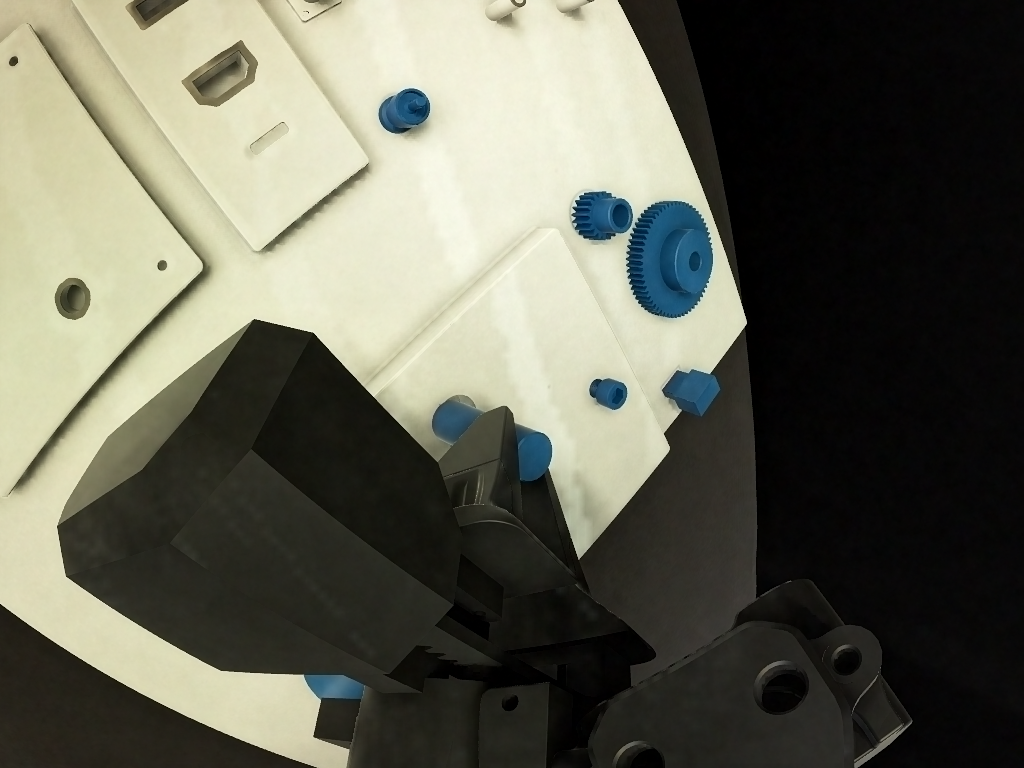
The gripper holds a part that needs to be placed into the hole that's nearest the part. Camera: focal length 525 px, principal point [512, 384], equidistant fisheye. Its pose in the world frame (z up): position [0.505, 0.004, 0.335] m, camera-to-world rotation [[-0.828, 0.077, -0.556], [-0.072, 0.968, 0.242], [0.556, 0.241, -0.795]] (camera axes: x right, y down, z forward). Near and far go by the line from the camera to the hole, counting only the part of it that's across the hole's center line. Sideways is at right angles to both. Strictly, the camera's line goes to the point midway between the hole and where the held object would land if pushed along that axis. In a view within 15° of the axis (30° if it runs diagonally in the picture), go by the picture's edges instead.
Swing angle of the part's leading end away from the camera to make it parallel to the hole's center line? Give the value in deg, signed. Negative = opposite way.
+1

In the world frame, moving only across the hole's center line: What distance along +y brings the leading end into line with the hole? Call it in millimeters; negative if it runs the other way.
+0.1

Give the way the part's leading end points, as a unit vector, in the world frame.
[0.07, 0.06, -1.00]

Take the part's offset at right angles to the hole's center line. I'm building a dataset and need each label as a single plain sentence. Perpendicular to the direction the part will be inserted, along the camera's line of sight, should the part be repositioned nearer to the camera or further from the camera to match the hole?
It should be repositioned further from the camera.

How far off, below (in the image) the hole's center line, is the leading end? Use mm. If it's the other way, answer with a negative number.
+3.2

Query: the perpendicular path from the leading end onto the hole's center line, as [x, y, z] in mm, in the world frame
[-5.8, 0.1, 0.0]

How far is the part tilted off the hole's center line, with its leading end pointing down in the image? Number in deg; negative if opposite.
+5

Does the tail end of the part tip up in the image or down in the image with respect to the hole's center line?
Up

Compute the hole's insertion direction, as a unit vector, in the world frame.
[0.00, 0.00, -1.00]

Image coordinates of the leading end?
[449, 420]

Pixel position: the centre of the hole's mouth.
[457, 415]

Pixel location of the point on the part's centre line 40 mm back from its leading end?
[515, 449]

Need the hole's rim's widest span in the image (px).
43 px

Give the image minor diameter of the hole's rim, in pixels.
36 px

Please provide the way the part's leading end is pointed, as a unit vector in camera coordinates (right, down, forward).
[-0.62, -0.18, 0.77]

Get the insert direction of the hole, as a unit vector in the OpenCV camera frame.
[-0.56, -0.24, 0.80]

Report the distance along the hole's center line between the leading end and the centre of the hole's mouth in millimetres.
4.5 mm

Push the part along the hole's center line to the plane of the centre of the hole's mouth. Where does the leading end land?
[444, 417]
